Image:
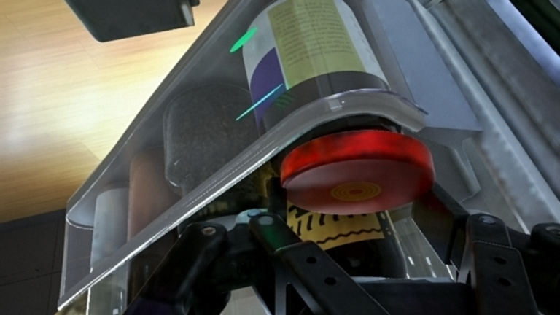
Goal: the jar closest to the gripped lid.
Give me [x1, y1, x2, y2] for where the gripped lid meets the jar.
[220, 20, 490, 290]
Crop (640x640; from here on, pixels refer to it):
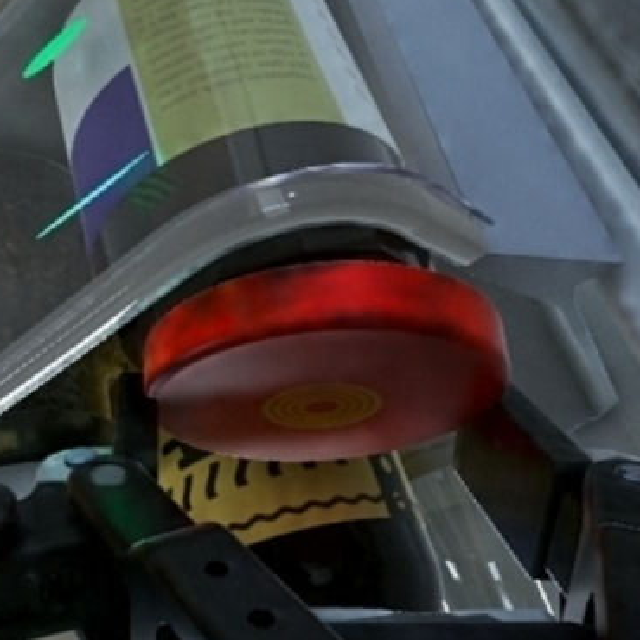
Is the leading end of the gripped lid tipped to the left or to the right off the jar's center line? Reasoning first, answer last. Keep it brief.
Leading end at (315, 352)
10 mm back along its center line: (320, 402)
If it were straight, that would be at (333, 399)
The difference has a component of 12.3 px to the left
At about 5.67 px/mm, that's 12.3 / 5.67 = 2.2 mm
Its rear end leans asin(2.2 / 10) = 13° that way, so its leading end points to the right
Answer: Right
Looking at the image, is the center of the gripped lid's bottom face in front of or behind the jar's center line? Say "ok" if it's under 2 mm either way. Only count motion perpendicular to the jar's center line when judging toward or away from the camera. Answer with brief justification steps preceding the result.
Leading end at (315, 352), jar at (284, 339)
Gap along the axis ≈ 7.6 mm
Pushed straight on, it lands at (303, 317)
Its miss has a component of 14.5 px toward the viewer
Scale that way ≈ 2.34 px/mm
Offset = 14.5 / 2.34 = 6.2 mm
Answer: In front
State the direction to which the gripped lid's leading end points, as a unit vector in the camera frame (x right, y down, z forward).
[0.01, -0.88, 0.47]
